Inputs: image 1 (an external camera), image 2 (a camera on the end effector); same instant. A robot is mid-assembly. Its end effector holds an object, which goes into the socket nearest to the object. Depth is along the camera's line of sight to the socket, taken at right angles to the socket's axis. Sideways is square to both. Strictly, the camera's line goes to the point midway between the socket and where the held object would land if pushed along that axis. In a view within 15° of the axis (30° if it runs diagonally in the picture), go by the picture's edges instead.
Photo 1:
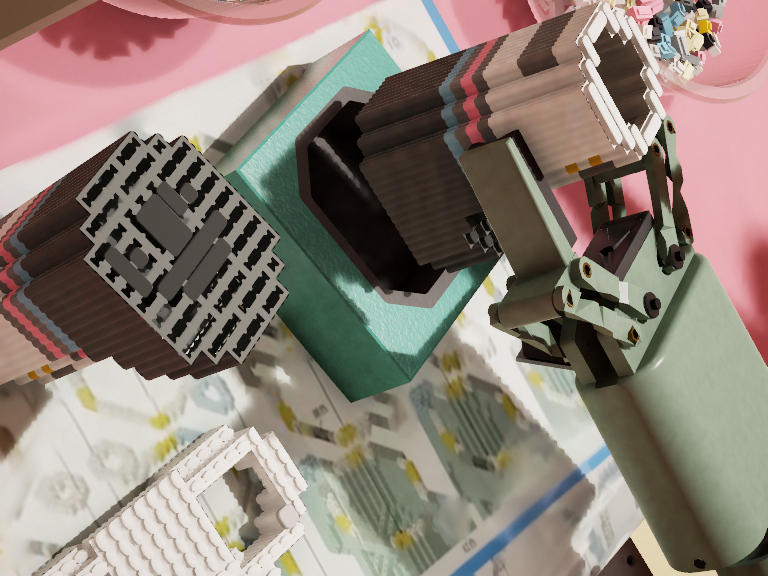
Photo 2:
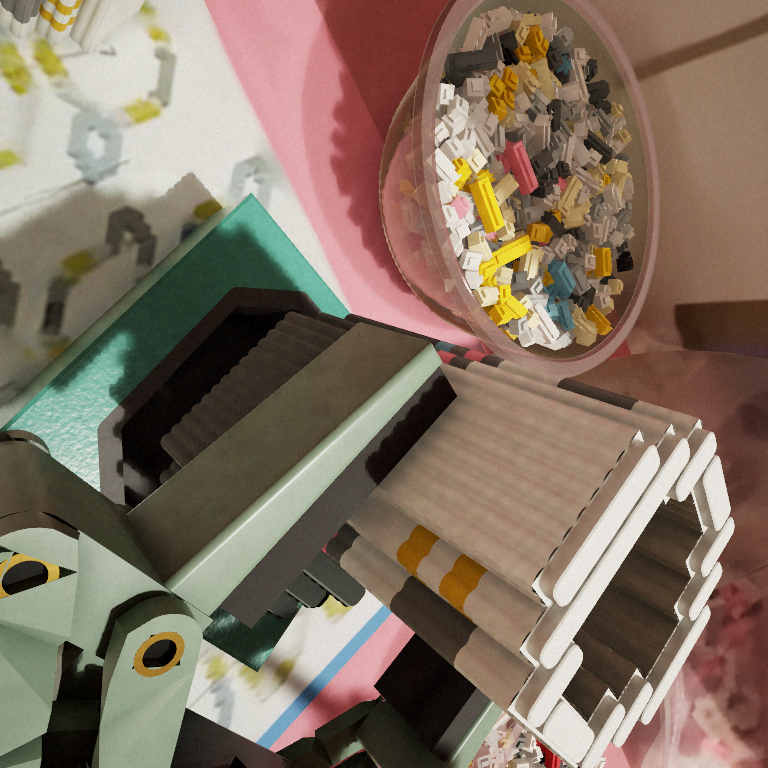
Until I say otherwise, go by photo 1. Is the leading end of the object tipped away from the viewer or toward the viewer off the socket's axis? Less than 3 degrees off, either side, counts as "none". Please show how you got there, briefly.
If it were straight, the object would be seen about 46° from end-on
It's seen about 57° from end-on
Its tail end leans 57 - 46 = 11° away from the viewer, so its leading end points toward the viewer
Final answer: toward

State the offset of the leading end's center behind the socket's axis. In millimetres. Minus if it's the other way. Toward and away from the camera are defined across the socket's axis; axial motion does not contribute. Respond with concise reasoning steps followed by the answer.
Photo 1: leading end at (418, 175), socket at (387, 197)
Photo 2: leading end at (296, 443), socket at (258, 433)
Let g be the gap along the axis, d the offset away from photo 1's camera, and s the offset downward in photo 1
s ≈ -2.5 mm
In photo 1 it looks 15.1 mm out along the axis: 0.7 g + 0.71 d = 15.1
In photo 2 it looks -0.1 mm across the axis (down is positive): 0.7 d + 0.72 s = -0.1
Solving: g = 19.1 mm, d = 2.4 mm
Final answer: 2.4

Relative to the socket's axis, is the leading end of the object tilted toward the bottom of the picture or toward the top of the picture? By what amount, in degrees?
up, 6 degrees

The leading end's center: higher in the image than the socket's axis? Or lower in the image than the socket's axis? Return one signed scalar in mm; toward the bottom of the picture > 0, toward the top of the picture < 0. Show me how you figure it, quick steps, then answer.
Leading end at (418, 175), socket at (387, 197)
Gap along the axis ≈ 18.9 mm
Pushed straight in, it lands at (389, 189)
Its miss has a component of 6.1 px toward the top of the picture
Scale that way ≈ 2.41 px/mm
Offset = 6.1 / 2.41 = 2.5 mm
Final answer: -2.5
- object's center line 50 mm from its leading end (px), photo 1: (519, 141)
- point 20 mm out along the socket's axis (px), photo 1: (419, 182)
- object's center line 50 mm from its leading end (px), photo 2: (400, 514)
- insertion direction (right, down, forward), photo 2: [-0.61, -0.03, 0.79]
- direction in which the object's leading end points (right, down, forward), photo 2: [-0.60, -0.24, 0.76]
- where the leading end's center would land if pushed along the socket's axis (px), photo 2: (268, 436)
